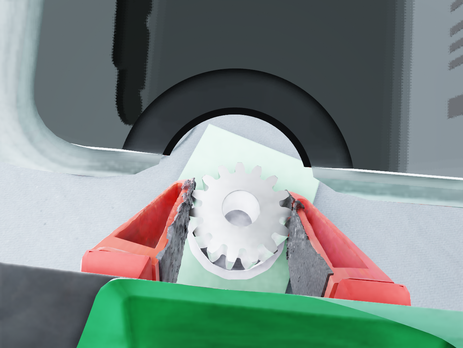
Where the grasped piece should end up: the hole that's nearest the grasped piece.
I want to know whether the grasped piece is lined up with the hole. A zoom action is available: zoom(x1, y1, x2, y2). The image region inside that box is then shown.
zoom(130, 158, 320, 348)
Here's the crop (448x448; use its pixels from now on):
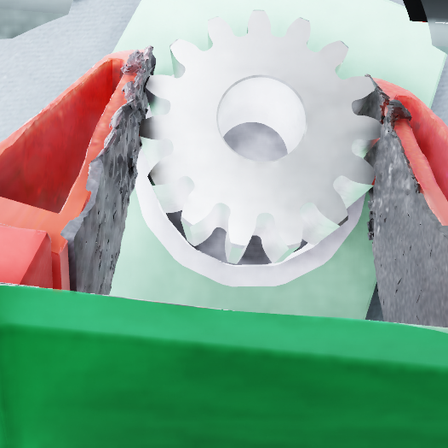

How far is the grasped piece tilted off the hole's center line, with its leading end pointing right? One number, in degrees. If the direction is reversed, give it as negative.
0.0

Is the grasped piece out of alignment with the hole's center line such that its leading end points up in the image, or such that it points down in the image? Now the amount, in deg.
5.8° down

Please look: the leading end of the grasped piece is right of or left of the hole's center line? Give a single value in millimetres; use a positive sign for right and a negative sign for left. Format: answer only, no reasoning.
0.0
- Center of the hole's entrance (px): (251, 157)
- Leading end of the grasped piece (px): (252, 156)
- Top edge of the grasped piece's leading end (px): (251, 64)
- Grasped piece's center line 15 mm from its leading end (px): (257, 135)
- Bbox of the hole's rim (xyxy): [150, 61, 352, 266]
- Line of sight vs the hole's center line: 9.8°
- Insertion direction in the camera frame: [-0.04, 0.36, 0.93]
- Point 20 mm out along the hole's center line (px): (258, 139)

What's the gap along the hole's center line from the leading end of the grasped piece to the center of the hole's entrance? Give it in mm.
Can't tell exactly when looking along the axis: probably 0 to 12 mm. A look from the side would settle it.
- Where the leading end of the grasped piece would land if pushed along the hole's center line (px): (251, 158)
